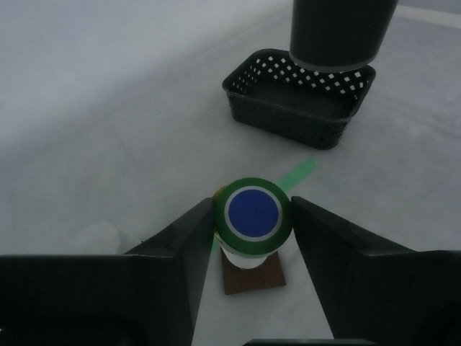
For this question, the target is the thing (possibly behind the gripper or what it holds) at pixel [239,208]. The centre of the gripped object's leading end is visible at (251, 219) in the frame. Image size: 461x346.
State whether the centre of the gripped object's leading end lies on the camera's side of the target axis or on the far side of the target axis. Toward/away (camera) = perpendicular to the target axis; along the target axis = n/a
Camera's side
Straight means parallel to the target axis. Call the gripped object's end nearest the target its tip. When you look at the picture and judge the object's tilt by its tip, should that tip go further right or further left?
The tip should go further right.
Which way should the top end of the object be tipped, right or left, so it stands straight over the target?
It should be tipped left.
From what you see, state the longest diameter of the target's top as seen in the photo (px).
66
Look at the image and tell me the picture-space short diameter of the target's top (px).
60
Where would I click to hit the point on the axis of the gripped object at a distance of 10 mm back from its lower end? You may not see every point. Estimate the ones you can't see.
(252, 213)
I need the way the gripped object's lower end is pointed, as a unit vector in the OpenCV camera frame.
[0.03, 0.50, 0.86]
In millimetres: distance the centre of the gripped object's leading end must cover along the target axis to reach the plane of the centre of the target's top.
6 mm
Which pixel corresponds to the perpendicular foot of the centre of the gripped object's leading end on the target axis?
(237, 203)
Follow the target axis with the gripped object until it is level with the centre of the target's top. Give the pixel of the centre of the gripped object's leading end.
(252, 224)
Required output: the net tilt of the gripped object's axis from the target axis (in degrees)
8
